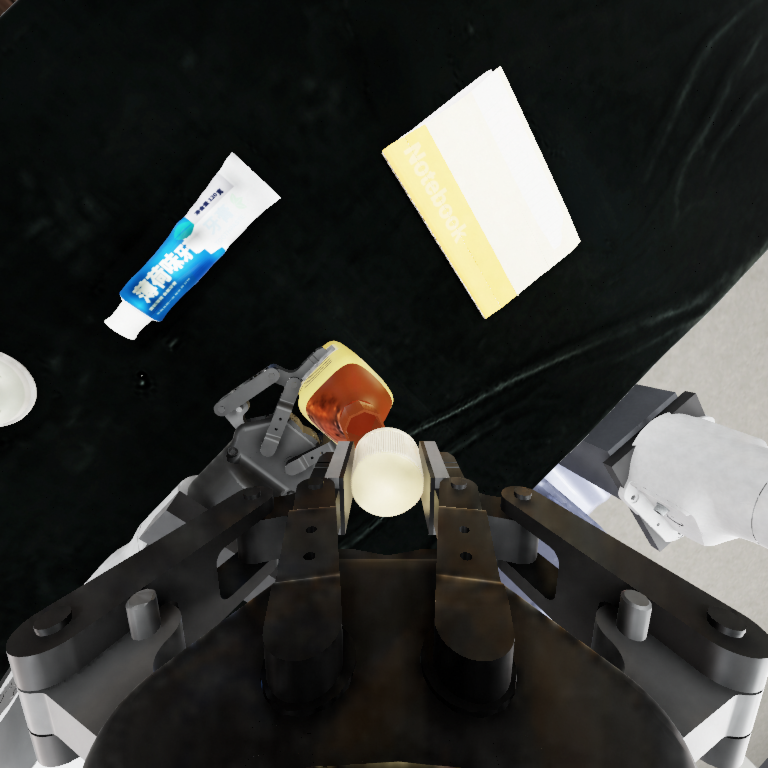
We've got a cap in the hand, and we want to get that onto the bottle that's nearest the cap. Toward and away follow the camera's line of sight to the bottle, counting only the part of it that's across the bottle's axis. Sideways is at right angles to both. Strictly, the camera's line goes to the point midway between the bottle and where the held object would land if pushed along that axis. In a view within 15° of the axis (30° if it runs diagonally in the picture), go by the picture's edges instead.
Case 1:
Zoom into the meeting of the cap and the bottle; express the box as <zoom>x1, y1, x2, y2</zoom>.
<zoom>290, 360, 430, 500</zoom>
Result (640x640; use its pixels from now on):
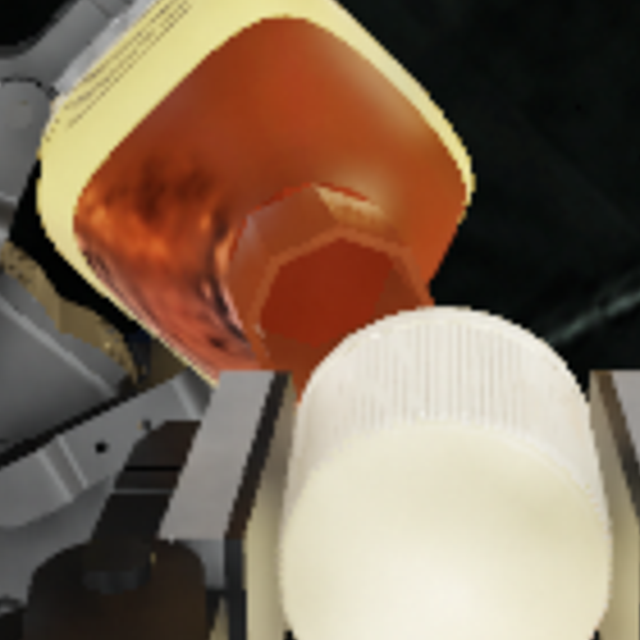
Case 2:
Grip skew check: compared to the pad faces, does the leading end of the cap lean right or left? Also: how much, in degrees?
0°
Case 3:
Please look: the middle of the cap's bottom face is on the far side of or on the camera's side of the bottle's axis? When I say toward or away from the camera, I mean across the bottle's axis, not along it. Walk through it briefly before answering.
Leading end at (446, 445), bottle at (342, 321)
Gap along the axis ≈ 37.3 mm
Pushed straight on, it lands at (373, 326)
Its miss has a component of 20.4 px away from the camera
Scale that way ≈ 7.46 px/mm
Offset = 20.4 / 7.46 = 2.7 mm
Answer: far side
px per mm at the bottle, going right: 8.1
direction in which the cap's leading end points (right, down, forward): [0.01, -0.25, 0.97]
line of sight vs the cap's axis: 26°
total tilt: 14°
